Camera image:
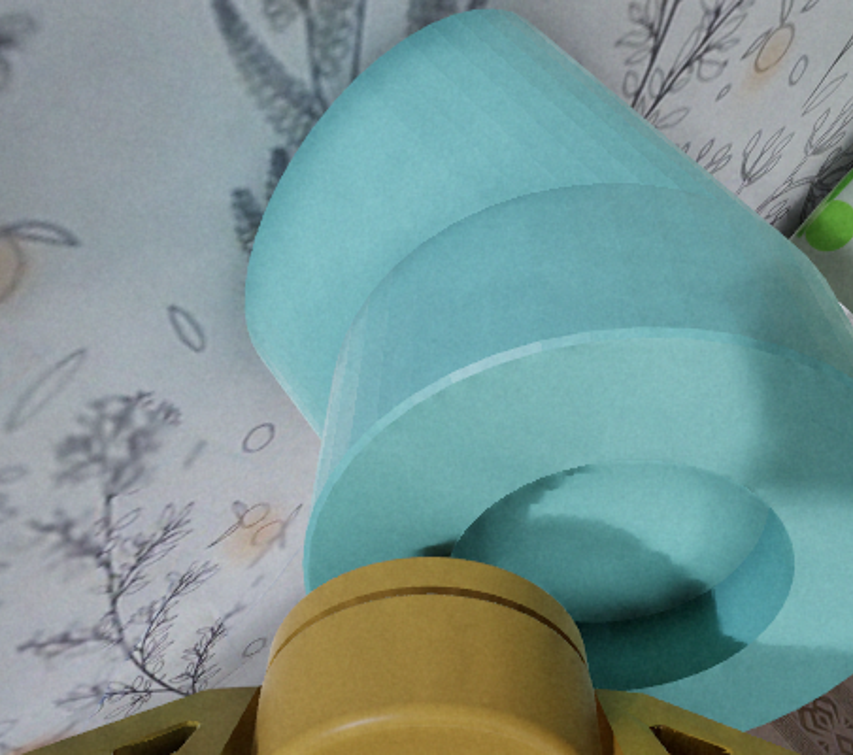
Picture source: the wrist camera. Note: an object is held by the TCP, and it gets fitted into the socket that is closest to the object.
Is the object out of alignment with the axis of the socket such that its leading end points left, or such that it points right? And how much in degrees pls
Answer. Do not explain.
Left, 2°
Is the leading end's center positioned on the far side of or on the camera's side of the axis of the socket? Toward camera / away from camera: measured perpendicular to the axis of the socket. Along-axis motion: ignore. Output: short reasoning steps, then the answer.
Leading end at (428, 669), socket at (617, 588)
Gap along the axis ≈ 9.6 mm
Pushed straight in, it lands at (431, 589)
Its miss has a component of 10.0 px towards the camera
Scale that way ≈ 6.41 px/mm
Offset = 10.0 / 6.41 = 1.6 mm
Answer: Camera's side
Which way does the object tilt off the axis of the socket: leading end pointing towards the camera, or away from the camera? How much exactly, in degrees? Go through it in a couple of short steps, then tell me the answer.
If it were straight, the object would be seen about 55° from end-on
It's seen about 51° from end-on
Its rear end leans 55 - 51 = 4° towards the camera, so its leading end points away from the camera
Answer: Away, 4°
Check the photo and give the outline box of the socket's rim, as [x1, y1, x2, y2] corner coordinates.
[443, 460, 793, 691]
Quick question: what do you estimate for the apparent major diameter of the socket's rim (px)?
353 px
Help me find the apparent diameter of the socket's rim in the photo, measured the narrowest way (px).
228 px
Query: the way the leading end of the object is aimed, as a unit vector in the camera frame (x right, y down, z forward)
[-0.03, -0.55, 0.83]
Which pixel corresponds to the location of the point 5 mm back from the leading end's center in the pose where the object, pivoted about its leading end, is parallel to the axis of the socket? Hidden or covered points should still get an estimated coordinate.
(427, 716)
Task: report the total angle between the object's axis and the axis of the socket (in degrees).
4°
